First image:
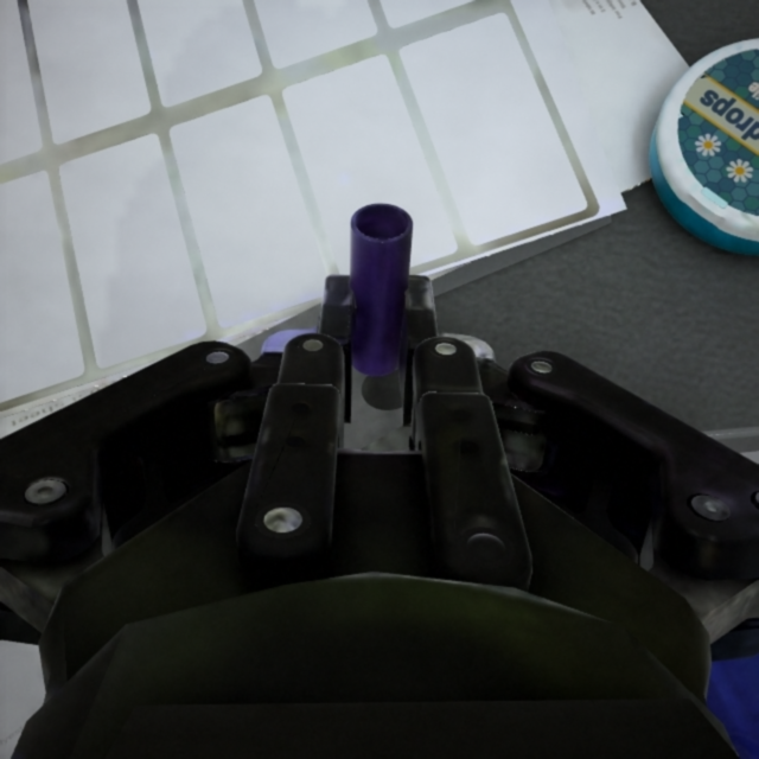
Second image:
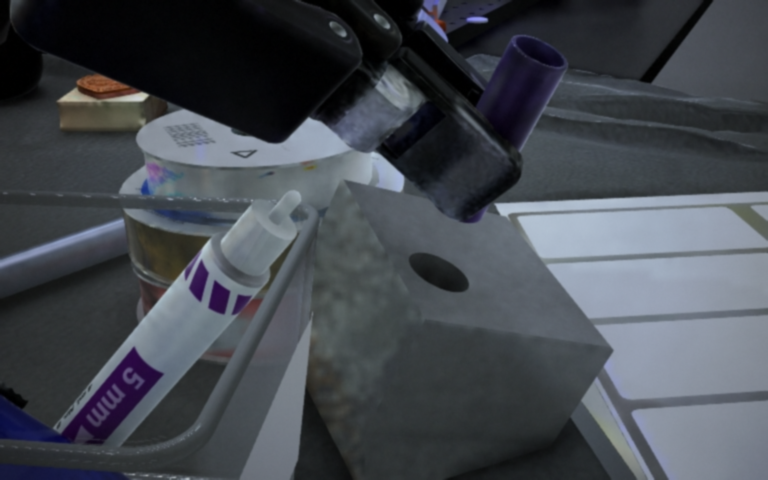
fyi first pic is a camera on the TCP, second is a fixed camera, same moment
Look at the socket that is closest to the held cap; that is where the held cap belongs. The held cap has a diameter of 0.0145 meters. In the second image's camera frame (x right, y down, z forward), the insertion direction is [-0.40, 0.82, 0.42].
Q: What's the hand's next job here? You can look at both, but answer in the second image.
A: Tilt the held cap's rear end 10° further from the camera, pivoting on its leading end. Move the held cap 4.0 mm to the right and 1.2 mm nearer to the camera. Then slide it straight in.
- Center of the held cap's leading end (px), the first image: [375, 356]
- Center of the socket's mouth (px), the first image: [390, 387]
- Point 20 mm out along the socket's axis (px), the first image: [380, 340]
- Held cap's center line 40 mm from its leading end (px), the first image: [380, 239]
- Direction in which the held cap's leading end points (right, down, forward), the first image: [-0.03, 0.64, 0.76]
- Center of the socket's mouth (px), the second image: [439, 272]
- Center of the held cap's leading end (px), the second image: [456, 204]
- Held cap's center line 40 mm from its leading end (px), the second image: [529, 71]
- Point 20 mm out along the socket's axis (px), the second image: [473, 207]
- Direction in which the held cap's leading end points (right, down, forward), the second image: [-0.37, 0.73, 0.57]
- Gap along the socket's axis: 18.1 mm
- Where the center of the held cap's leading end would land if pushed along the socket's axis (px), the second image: [426, 262]
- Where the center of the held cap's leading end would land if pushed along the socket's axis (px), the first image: [384, 397]
